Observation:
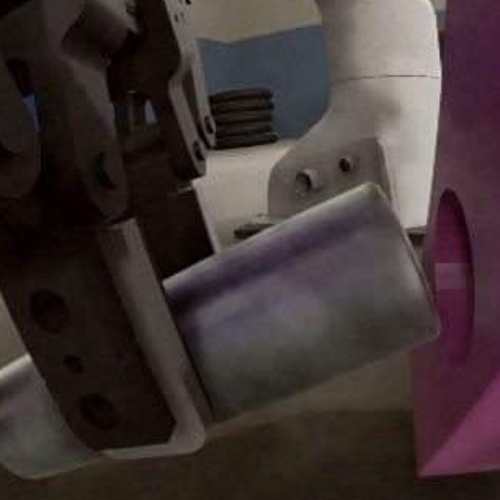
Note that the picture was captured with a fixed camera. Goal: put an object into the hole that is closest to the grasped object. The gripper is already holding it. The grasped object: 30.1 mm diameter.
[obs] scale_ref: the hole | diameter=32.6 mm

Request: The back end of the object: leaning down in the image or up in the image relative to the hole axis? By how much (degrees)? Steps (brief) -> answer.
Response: Leading end at (408,257)
50 mm back along its center line: (173,359)
If it were straight, that would be at (148,272)
The difference has a component of 89.7 px down in the image
At about 4.99 px/mm, that's 89.7 / 4.99 = 18.0 mm
Its back end leans asin(18.0 / 50) = 21° that way, so its leading end points up in the image
Final answer: down, 21°

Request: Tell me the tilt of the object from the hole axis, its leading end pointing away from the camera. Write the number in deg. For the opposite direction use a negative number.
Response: -2

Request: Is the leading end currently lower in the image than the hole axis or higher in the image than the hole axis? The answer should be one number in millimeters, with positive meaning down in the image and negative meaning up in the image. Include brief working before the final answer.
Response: Leading end at (408,257), hole at (450,279)
Gap along the axis ≈ 7.6 mm
Pushed straight in, it lands at (449,255)
Its miss has a component of 24.3 px up in the image
Scale that way ≈ 5.57 px/mm
Offset = 24.3 / 5.57 = 4.4 mm
Final answer: -4.4
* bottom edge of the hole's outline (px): (452,369)
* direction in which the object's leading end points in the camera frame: [0.90, -0.40, -0.18]
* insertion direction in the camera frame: [0.99, -0.05, -0.15]
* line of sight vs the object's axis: 85°
